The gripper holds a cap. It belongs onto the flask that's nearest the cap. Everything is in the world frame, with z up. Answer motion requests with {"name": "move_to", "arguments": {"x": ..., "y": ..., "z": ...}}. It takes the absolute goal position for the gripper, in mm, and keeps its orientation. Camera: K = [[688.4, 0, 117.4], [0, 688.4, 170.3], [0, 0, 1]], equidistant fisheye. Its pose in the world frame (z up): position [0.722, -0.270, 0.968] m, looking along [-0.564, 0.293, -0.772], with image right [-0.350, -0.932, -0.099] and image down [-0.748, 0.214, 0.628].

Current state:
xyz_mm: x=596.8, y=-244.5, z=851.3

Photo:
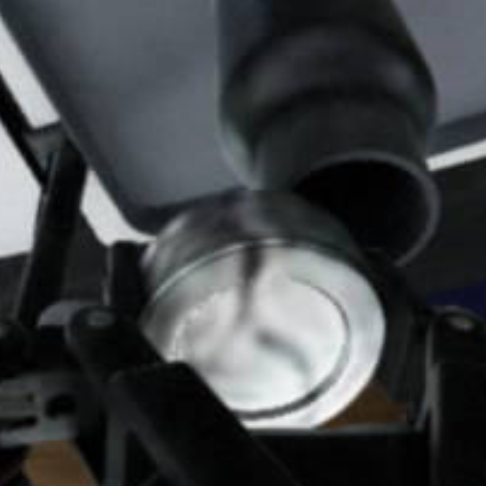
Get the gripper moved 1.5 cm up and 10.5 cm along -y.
{"name": "move_to", "arguments": {"x": 596.8, "y": -349.5, "z": 866.3}}

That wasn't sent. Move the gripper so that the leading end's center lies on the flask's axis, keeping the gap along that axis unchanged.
{"name": "move_to", "arguments": {"x": 591.1, "y": -272.4, "z": 851.3}}
